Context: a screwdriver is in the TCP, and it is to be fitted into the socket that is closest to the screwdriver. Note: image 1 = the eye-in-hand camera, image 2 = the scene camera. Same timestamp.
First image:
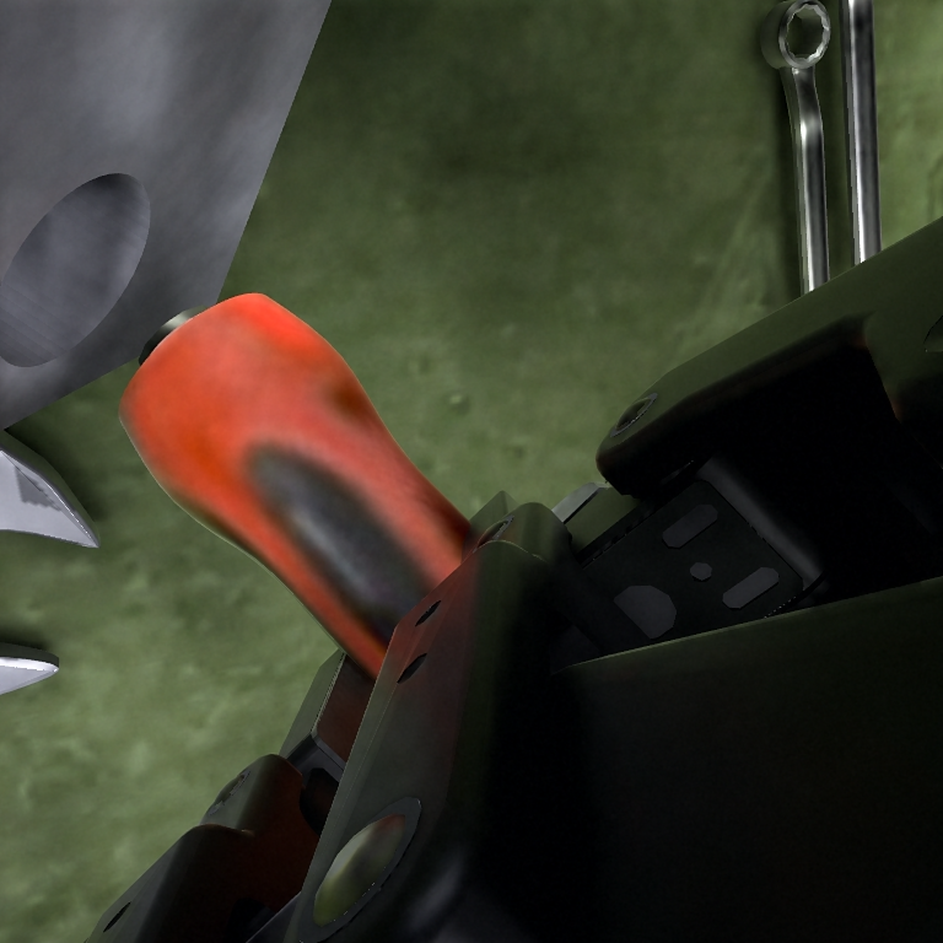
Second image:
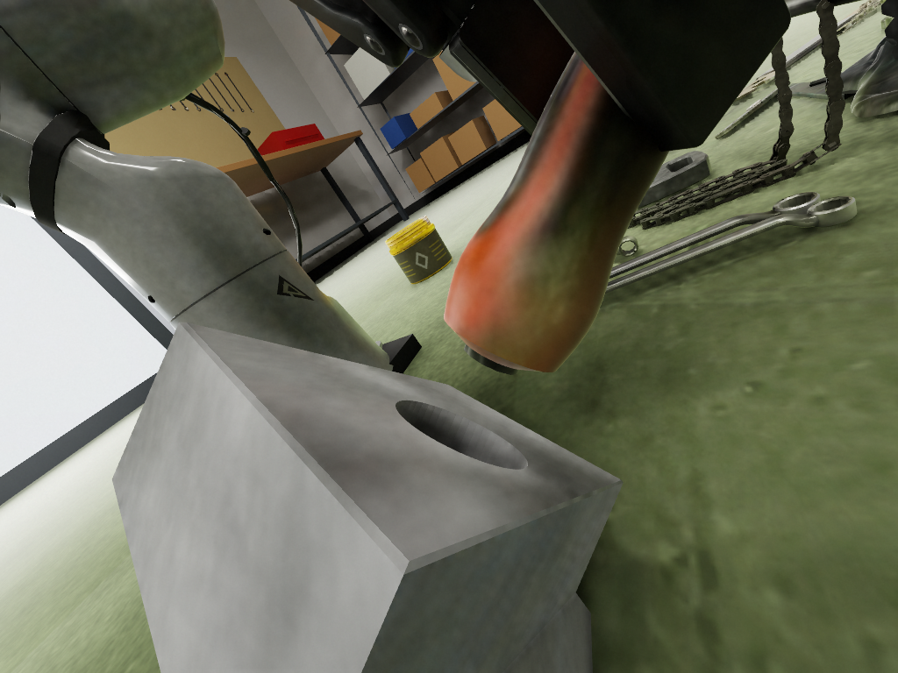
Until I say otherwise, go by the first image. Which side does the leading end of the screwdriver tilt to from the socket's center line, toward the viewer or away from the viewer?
away
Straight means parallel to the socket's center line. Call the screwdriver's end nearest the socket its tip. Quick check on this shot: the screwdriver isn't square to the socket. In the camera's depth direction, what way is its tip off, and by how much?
Away from the camera, 3°
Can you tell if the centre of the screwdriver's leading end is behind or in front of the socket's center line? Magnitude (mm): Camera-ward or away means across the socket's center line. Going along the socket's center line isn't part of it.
0 mm
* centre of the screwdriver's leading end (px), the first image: (177, 338)
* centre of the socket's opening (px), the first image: (77, 273)
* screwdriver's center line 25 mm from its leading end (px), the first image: (289, 460)
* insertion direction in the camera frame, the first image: [-0.84, -0.55, 0.02]
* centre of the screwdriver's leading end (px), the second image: (490, 359)
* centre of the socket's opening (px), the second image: (461, 431)
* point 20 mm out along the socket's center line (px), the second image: (494, 353)
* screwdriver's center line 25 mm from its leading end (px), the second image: (539, 260)
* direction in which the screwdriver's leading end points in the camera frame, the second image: [-0.40, 0.89, 0.24]
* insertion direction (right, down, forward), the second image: [-0.40, 0.92, 0.00]
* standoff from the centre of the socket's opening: 18 mm
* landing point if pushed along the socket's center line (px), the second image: (460, 430)
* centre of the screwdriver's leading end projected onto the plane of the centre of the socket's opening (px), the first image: (76, 272)
